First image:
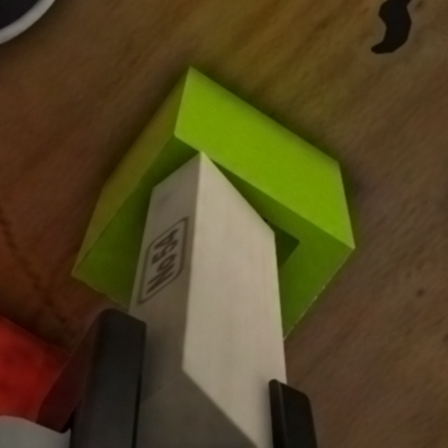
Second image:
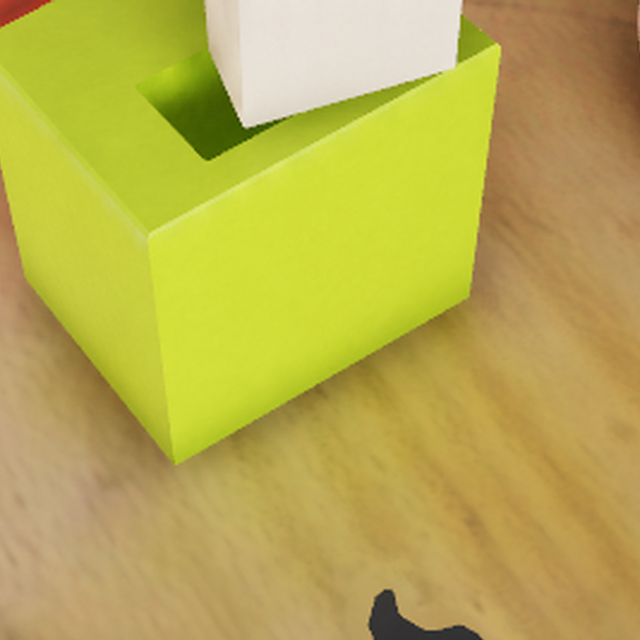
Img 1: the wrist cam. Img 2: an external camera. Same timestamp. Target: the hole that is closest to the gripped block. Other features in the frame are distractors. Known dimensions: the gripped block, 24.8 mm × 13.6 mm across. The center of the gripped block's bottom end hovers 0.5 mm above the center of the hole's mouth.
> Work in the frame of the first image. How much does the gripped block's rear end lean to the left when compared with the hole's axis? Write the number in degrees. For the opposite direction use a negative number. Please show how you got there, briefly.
Leading end at (214, 210)
50 mm back along its center line: (207, 351)
If it were straight, that would be at (199, 352)
The difference has a component of 7.6 px to the right
At about 6.18 px/mm, that's 7.6 / 6.18 = 1.2 mm
Its rear end leans asin(1.2 / 50) = 1° that way, so its leading end points to the left
Answer: -1

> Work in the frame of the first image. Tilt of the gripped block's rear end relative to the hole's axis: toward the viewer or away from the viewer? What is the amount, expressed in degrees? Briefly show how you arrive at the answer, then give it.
If it were straight, the gripped block would be seen about 27° from end-on
It's seen about 26° from end-on
Its rear end leans 27 - 26 = 1° toward the viewer, so its leading end points away from the viewer
Answer: 1° toward

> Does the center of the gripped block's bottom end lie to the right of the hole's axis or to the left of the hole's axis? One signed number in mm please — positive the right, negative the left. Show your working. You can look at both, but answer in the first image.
Leading end at (214, 210), hole at (230, 237)
Gap along the axis ≈ 0.5 mm
Pushed straight in, it lands at (214, 209)
Its miss has a component of 18.7 px to the left
Scale that way ≈ 4.67 px/mm
Offset = 18.7 / 4.67 = 4.0 mm
Answer: -4.0

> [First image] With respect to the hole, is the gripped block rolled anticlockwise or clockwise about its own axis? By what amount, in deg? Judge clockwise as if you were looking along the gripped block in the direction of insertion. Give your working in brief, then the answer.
Across its leading end, its midline runs from (189, 229) to (239, 191)
Matched to the hole, that would run from (195, 235) to (232, 186)
So it's rolled about 17° clockwise
Answer: 17° clockwise

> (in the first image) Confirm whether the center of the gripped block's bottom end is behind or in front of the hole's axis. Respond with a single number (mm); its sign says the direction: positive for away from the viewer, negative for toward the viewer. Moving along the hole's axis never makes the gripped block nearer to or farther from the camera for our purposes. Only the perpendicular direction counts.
-6.1
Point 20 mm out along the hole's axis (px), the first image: (227, 286)
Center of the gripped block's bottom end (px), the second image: (329, 59)
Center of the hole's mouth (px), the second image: (265, 71)
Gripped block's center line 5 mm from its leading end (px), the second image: (329, 26)
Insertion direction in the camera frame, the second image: [0.16, 0.56, 0.81]
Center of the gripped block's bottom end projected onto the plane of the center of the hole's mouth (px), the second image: (329, 62)

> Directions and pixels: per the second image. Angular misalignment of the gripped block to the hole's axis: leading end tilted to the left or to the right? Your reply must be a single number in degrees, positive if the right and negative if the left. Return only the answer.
0
